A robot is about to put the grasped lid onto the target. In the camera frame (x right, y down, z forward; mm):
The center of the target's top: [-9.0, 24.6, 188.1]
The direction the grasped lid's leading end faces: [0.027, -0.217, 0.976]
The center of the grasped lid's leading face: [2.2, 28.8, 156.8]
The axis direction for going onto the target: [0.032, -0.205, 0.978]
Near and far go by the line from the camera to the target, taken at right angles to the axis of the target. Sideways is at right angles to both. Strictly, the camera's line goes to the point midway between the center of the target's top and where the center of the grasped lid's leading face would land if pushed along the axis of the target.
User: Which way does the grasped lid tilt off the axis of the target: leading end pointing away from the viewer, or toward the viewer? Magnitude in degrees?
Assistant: Toward, 1°

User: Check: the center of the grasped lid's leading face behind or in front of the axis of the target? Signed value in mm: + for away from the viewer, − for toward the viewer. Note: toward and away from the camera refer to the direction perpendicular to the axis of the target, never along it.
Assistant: -4

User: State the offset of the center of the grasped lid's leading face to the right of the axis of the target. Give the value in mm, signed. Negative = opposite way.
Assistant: 12
